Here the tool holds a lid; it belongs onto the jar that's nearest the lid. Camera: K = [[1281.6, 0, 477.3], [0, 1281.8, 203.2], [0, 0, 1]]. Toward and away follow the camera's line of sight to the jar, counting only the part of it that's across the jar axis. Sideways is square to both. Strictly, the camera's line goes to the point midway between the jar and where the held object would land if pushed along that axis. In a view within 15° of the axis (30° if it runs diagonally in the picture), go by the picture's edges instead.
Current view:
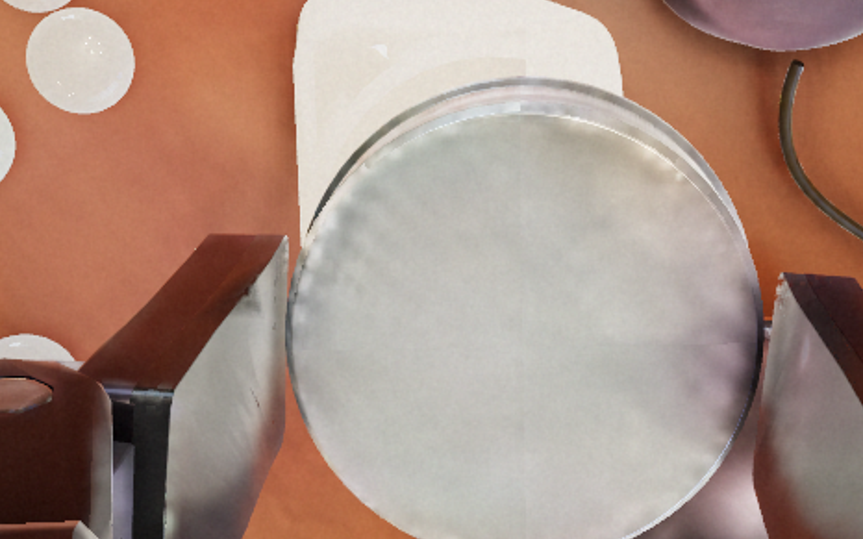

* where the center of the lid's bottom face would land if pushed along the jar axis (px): [489, 241]
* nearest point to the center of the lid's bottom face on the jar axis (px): [522, 286]
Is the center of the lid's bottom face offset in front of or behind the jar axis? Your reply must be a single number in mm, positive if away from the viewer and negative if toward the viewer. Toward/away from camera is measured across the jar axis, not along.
+1.7
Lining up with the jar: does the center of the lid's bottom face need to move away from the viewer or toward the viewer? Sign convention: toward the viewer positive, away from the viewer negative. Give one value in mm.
+1.7
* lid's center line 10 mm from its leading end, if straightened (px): [543, 340]
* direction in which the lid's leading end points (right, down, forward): [0.04, -0.24, 0.97]
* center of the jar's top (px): [488, 225]
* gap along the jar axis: 22.9 mm
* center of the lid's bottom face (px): [523, 304]
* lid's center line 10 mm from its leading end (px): [523, 340]
